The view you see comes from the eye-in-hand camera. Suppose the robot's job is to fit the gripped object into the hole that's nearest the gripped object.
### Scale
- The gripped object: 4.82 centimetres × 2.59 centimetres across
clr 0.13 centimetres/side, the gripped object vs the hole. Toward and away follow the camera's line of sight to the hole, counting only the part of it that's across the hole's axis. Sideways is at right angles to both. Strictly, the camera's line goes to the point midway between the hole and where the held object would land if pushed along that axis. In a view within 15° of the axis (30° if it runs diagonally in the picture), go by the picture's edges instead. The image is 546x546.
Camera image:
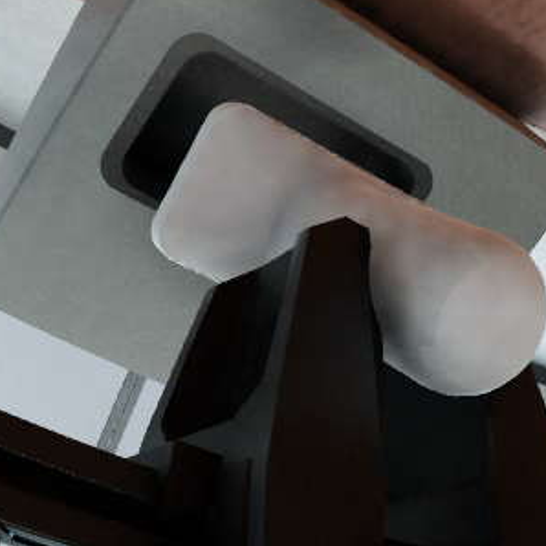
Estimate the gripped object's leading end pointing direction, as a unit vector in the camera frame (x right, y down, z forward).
[-0.40, -0.03, 0.92]
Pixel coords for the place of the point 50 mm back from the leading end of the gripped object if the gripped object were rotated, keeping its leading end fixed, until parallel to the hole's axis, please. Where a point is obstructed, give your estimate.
[406, 426]
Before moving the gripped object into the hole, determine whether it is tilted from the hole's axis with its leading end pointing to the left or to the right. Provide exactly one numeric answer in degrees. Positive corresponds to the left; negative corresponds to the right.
15
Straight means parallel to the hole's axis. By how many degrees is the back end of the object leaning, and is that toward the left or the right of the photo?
15°, toward the right.
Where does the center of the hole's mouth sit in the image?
[274, 176]
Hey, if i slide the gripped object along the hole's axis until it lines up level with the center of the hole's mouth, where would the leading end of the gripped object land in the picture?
[281, 183]
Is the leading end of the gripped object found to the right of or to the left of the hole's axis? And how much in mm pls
right, 1 mm
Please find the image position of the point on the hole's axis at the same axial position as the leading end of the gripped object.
[297, 224]
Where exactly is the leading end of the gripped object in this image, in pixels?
[305, 231]
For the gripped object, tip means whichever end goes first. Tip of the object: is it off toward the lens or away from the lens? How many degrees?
Away from the lens, 8°
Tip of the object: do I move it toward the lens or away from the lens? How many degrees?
Toward the lens, 8°
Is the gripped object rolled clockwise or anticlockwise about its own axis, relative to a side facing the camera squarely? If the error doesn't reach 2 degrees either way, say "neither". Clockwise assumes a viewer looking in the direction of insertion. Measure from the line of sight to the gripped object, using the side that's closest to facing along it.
neither
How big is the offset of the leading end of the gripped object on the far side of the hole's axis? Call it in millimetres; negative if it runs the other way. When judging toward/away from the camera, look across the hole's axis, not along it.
2
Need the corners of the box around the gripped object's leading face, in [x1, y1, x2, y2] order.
[139, 90, 447, 350]
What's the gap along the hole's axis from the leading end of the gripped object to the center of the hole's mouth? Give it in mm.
19 mm
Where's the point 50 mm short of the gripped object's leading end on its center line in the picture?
[486, 321]
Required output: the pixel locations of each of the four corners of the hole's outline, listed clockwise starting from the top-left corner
[198, 40], [424, 174], [340, 291], [111, 176]
